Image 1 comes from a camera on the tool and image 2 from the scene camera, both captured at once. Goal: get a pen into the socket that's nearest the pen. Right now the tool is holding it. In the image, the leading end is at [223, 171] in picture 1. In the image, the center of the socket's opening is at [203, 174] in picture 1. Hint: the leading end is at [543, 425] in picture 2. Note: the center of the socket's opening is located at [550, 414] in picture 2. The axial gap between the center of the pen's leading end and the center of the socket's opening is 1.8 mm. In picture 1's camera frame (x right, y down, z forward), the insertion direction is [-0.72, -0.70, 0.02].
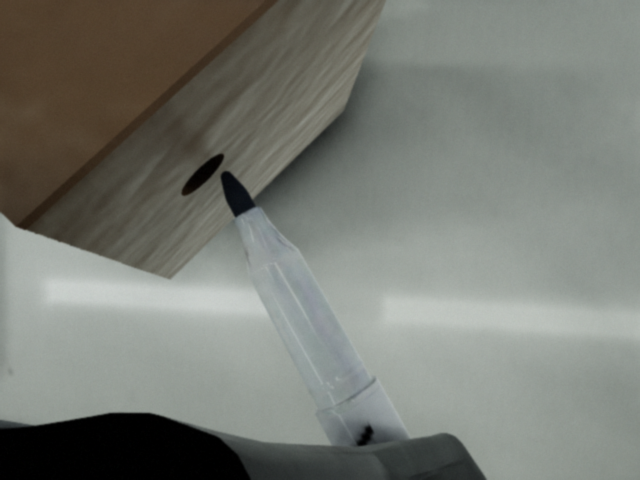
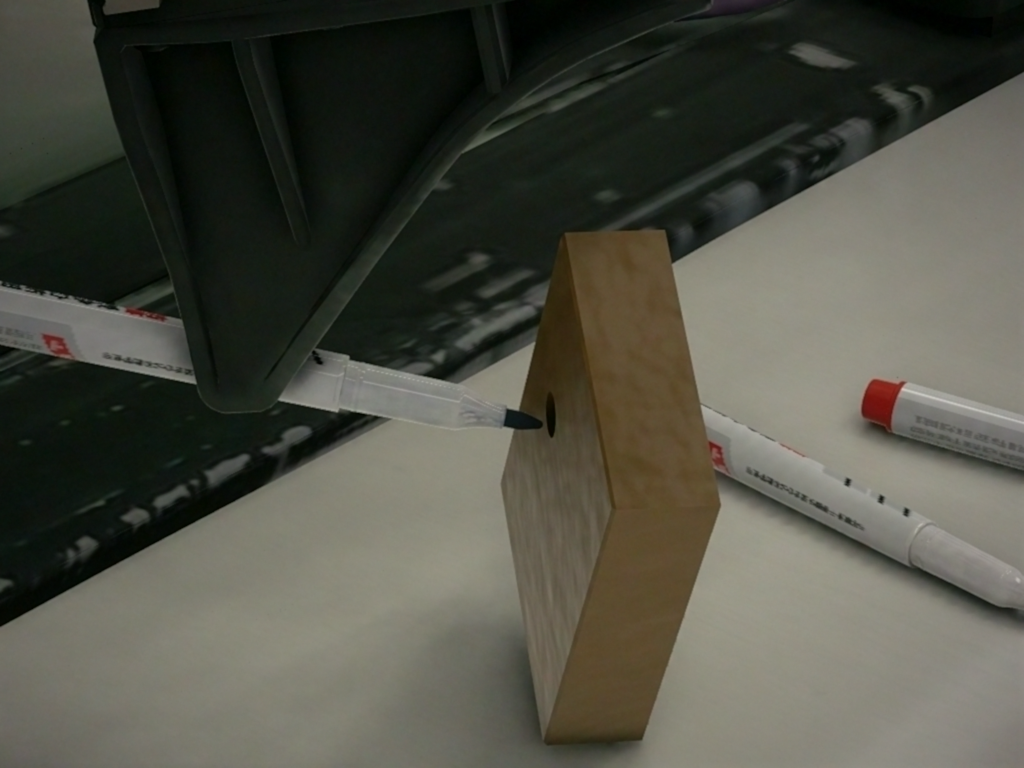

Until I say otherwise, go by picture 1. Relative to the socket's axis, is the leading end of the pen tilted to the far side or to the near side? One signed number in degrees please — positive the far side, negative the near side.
2
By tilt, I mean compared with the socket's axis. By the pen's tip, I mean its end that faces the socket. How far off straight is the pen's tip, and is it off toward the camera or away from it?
2°, away from the camera
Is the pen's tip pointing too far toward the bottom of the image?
No
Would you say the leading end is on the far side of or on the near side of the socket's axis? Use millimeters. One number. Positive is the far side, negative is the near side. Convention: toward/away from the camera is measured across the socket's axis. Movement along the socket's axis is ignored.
0.0
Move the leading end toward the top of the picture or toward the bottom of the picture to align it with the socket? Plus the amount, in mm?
Down, 2.4 mm
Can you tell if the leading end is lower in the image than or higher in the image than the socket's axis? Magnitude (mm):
Higher, 2.4 mm
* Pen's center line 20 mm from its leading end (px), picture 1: [290, 294]
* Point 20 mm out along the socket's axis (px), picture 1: [302, 272]
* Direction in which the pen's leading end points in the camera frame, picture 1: [-0.48, -0.87, 0.07]
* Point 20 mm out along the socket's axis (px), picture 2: [439, 418]
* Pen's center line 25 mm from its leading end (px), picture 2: [403, 396]
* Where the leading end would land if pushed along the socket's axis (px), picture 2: [553, 424]
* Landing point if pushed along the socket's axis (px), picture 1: [214, 163]
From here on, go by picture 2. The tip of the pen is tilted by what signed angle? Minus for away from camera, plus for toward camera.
+10°
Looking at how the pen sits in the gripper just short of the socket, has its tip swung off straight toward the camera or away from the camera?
Its tip has swung 10° toward the camera.
